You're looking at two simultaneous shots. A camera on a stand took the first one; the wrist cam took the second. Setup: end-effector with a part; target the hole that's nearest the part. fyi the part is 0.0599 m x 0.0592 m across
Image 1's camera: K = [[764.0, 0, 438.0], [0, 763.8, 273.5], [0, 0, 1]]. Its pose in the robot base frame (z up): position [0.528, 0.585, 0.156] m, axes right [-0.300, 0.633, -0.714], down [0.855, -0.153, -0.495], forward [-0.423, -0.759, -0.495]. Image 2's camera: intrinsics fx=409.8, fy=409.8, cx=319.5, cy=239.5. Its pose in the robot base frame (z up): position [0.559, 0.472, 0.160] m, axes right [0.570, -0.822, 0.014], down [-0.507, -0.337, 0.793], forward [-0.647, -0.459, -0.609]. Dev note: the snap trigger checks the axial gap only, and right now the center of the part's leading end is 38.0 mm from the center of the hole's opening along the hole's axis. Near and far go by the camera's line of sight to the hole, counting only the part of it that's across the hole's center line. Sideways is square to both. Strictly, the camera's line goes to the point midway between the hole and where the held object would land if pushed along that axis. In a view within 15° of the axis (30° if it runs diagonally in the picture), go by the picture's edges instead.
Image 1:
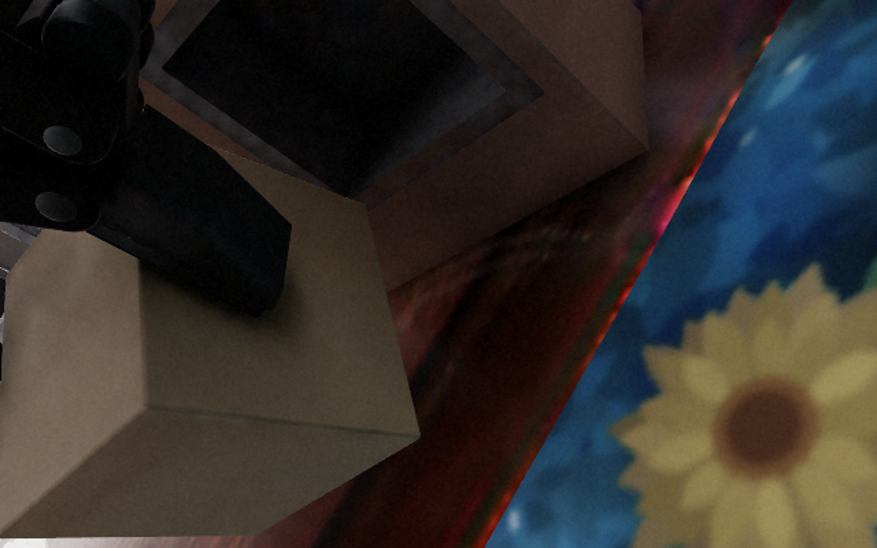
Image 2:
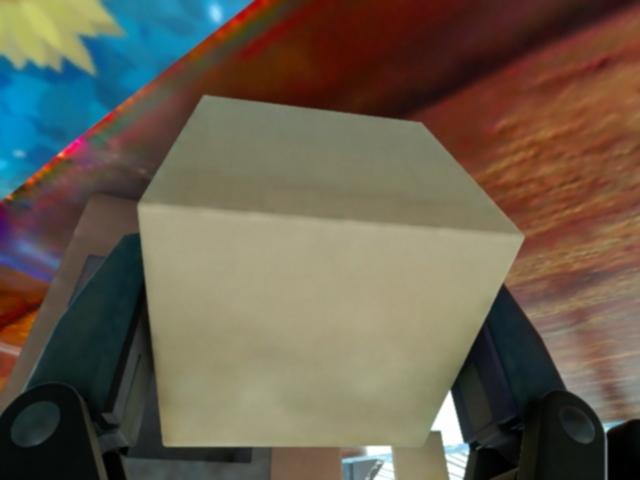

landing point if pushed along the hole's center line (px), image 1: [237, 129]
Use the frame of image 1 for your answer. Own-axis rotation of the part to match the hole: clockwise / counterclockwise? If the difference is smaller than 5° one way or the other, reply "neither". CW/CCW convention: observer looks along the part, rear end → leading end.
neither
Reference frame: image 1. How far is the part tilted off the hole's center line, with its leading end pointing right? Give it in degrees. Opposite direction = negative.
-22
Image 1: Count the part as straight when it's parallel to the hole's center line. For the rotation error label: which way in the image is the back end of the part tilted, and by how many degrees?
Right, 22°
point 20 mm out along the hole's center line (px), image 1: [311, 135]
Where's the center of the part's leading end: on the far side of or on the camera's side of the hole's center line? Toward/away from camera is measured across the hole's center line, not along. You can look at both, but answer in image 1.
far side
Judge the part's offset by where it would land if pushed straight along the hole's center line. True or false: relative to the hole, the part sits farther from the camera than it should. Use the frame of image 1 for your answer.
True
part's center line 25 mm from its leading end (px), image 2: [305, 280]
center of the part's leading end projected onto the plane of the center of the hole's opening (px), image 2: [263, 388]
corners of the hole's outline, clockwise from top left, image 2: [102, 271], [264, 297], [251, 463], [35, 453]
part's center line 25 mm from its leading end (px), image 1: [199, 330]
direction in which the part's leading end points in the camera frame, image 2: [-0.14, 0.83, 0.54]
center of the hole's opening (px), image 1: [330, 79]
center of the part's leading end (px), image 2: [295, 348]
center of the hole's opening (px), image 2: [171, 360]
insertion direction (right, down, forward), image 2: [-0.34, 0.58, 0.74]
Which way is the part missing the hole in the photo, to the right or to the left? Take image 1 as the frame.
It's missing it to the left.
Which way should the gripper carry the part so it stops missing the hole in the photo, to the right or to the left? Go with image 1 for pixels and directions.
It should carry it to the right.
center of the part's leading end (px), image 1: [191, 238]
